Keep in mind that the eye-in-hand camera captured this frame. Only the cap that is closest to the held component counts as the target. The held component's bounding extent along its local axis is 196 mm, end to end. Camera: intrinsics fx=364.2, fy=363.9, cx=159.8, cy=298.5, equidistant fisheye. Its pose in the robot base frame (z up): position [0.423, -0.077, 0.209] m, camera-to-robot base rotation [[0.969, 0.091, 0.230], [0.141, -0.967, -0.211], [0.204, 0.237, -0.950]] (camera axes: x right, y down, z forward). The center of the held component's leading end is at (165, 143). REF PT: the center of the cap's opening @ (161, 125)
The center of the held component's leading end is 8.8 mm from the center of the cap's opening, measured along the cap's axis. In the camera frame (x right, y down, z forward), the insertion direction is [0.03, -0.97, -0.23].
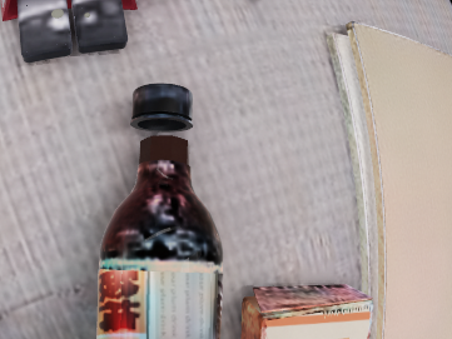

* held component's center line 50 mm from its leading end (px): (162, 241)
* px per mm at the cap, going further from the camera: 0.5
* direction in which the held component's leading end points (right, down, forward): [0.03, -1.00, -0.09]
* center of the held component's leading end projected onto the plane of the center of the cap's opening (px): (165, 126)
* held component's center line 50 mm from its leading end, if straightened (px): (162, 241)
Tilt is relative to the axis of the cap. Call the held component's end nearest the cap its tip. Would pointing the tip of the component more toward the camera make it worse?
No
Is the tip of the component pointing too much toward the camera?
No
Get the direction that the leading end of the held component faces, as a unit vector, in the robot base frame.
[-0.08, 0.99, -0.15]
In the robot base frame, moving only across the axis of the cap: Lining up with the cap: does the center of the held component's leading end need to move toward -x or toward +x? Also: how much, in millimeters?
-x, 2.8 mm
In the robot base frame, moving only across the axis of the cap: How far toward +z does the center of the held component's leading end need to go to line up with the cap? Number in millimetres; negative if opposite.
2.8
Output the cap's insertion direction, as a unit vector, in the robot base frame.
[-0.11, 0.99, -0.01]
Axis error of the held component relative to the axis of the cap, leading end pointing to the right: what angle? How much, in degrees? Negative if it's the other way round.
0
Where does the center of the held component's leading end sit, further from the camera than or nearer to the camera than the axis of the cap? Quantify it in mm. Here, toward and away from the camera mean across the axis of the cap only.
Unclear from this view: probably between 2.0 mm nearer and 9.0 mm further. A closer look or another angle would help.
